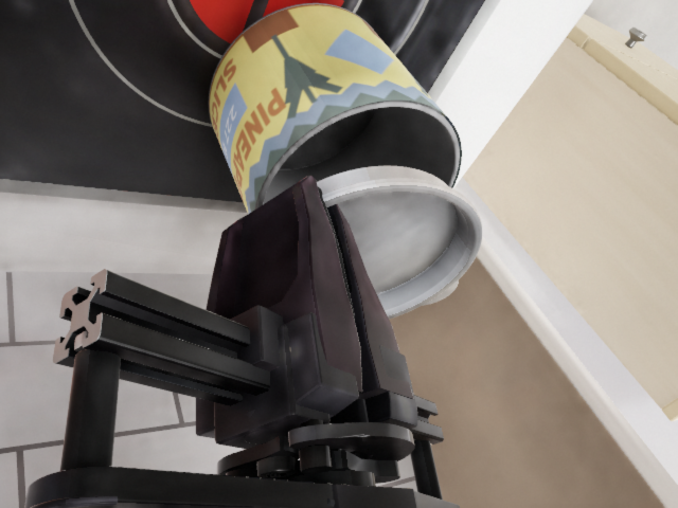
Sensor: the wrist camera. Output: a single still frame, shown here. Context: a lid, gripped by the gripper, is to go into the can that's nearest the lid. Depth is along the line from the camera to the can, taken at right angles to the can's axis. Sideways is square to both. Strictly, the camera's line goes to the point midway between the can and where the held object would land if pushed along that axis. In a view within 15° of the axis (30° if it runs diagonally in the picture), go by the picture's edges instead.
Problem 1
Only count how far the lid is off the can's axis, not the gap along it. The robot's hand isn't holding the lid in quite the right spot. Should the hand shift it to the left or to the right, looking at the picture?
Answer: It should shift it to the right.

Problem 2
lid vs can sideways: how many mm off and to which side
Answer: 6.7 mm, left

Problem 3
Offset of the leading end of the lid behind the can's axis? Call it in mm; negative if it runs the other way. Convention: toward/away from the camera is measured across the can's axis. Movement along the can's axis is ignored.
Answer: 5.3

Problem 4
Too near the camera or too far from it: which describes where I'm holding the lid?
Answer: Too far from it.

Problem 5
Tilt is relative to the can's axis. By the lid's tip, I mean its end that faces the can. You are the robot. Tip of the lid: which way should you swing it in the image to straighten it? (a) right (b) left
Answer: b
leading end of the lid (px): (359, 240)
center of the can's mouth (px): (362, 197)
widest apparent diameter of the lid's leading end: 208 px
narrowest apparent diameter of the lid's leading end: 123 px
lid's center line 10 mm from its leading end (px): (368, 269)
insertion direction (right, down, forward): [-0.37, -0.72, 0.58]
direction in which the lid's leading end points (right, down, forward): [-0.21, -0.79, 0.58]
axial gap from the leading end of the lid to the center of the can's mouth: 8.8 mm
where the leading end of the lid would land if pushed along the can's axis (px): (348, 219)
